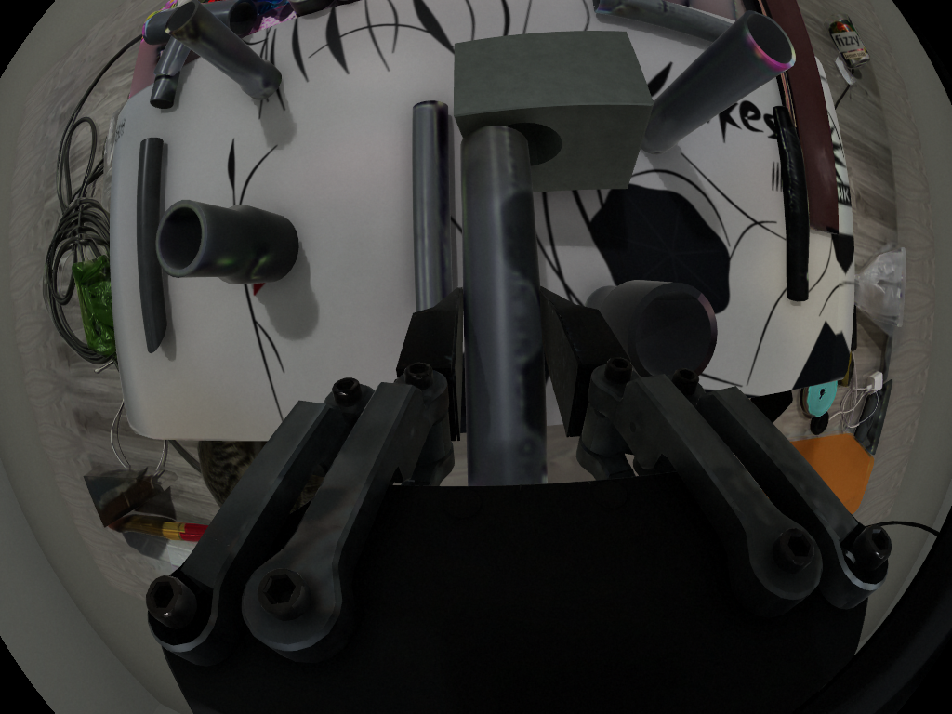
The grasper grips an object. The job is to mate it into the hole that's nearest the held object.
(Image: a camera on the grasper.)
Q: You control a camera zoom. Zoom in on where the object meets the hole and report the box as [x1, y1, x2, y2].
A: [330, 20, 690, 380]
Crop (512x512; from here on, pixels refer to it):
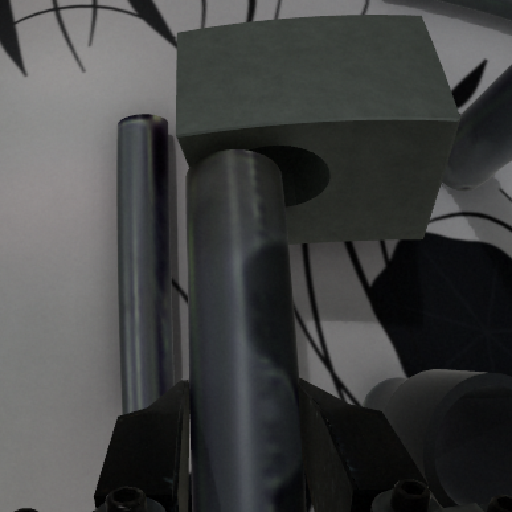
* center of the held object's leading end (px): x=233, y=179
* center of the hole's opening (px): x=275, y=179
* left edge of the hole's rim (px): x=220, y=182
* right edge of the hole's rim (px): x=330, y=177
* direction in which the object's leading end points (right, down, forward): [-0.03, -0.99, 0.11]
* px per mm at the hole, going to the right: 3.5
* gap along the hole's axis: 2.6 mm
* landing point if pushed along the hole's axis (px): x=233, y=171
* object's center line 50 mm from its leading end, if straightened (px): x=241, y=347
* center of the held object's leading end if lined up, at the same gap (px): x=276, y=186

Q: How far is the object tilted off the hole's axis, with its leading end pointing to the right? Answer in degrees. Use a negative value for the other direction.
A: 0

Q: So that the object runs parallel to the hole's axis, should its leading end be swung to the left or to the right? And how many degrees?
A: 0°

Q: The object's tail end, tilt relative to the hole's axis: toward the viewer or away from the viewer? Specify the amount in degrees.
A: toward, 1°

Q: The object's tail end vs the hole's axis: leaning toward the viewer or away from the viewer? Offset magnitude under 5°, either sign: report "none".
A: none

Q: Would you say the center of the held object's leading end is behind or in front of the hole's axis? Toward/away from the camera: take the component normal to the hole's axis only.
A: in front

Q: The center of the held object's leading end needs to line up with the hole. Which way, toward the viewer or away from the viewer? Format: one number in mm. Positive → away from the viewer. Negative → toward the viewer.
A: 4.7
